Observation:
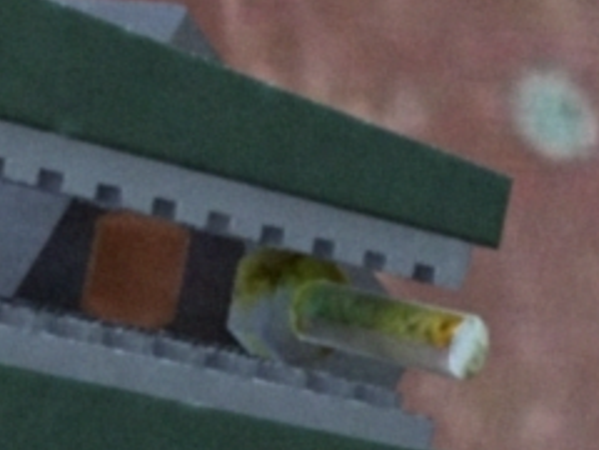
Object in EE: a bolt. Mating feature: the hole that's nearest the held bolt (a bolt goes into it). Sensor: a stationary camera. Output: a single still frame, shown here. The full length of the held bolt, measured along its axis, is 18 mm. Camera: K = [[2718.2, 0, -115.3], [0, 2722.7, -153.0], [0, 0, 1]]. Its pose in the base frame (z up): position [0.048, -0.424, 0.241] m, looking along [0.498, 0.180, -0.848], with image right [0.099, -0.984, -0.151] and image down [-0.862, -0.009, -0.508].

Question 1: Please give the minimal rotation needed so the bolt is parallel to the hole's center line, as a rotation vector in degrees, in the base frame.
[5, -1, 2]

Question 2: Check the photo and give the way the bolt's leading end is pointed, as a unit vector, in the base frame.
[0.33, 0.75, -0.58]

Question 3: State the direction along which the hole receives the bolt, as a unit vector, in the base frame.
[0.32, 0.80, -0.51]

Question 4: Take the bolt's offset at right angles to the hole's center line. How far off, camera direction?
0.6 mm too far from the camera.

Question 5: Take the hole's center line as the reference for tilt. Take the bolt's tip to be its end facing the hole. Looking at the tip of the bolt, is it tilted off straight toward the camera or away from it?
Away

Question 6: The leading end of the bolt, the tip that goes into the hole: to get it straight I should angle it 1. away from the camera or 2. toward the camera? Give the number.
2
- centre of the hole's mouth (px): (136, 269)
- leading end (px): (269, 299)
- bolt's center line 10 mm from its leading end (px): (381, 320)
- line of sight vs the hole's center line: 49.0°
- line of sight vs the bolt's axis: 46.6°
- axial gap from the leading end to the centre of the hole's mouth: 11.5 mm
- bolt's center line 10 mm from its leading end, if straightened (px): (390, 322)
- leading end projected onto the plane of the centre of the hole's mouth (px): (141, 275)
